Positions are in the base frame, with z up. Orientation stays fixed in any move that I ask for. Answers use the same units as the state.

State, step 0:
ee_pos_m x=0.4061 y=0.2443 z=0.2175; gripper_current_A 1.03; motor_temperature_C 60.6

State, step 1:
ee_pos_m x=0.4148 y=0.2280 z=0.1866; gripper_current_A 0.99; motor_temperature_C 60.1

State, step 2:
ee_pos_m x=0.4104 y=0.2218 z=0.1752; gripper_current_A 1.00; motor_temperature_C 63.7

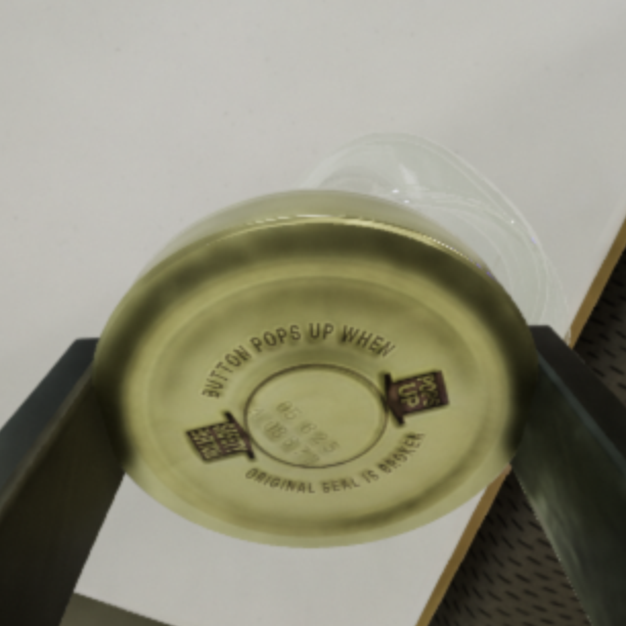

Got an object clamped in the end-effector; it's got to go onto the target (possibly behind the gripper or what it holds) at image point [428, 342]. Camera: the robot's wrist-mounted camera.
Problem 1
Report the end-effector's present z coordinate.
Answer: 0.1752 m

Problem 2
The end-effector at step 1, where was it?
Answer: x=0.4148 y=0.2280 z=0.1866

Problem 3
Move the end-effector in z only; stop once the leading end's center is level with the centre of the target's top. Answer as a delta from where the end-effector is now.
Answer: x=0.0000 y=0.0000 z=-0.0103

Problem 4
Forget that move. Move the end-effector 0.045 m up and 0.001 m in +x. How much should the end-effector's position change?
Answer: x=0.0010 y=0.0000 z=0.0450

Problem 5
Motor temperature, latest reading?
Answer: 63.7 C
